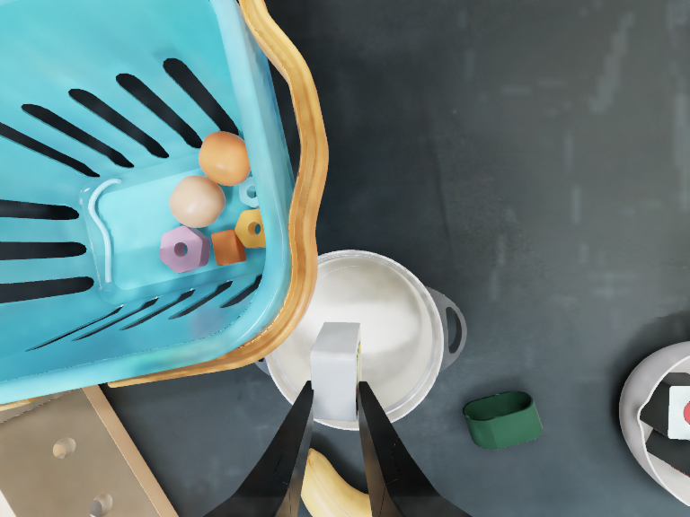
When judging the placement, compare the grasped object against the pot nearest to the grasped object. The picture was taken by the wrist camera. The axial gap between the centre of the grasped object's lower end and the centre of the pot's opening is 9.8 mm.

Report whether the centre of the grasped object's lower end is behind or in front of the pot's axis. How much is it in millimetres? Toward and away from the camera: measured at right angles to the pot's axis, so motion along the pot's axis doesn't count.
behind, 3.1 mm
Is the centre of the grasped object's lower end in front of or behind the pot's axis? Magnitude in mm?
behind, 3.1 mm
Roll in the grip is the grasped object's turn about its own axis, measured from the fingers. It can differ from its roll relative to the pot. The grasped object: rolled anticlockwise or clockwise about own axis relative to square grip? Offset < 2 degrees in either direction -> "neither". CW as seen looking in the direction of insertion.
anticlockwise
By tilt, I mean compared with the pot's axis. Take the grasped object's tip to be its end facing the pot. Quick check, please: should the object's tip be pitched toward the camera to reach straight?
No
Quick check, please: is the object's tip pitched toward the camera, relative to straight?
Yes
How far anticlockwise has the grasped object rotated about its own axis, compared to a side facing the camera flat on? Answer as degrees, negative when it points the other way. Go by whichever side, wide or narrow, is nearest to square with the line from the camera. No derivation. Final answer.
14.6
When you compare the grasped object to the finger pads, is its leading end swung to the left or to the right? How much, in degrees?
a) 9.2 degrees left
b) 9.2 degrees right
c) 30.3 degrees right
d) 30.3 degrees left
b
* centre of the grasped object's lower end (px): (343, 349)
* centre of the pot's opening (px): (350, 340)
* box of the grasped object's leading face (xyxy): [324, 320, 361, 377]
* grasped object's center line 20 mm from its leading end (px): (338, 369)
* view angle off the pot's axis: 17.8 degrees
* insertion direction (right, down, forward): [0.09, -0.01, 1.00]
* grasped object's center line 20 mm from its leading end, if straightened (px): (339, 362)
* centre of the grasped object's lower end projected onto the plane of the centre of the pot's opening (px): (345, 344)
